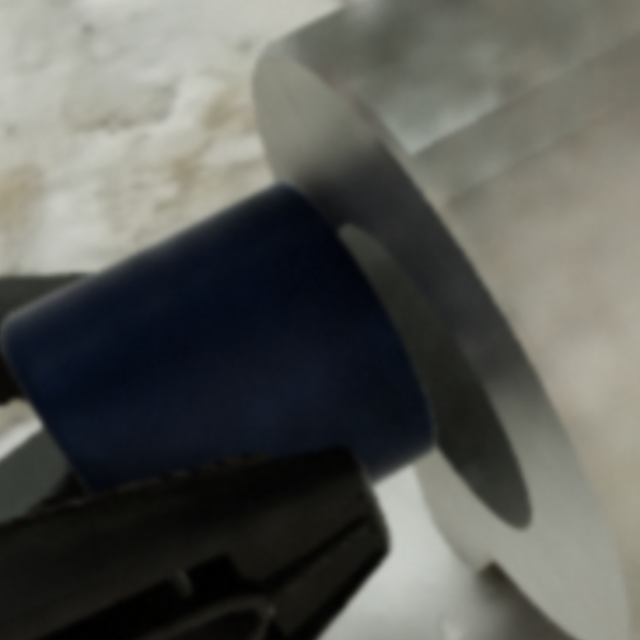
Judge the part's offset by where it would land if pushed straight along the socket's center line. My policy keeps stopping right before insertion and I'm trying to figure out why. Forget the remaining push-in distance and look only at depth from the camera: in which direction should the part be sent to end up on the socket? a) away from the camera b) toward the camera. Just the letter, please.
b
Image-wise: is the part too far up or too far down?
Too far up
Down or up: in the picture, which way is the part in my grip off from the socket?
up
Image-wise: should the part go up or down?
Down
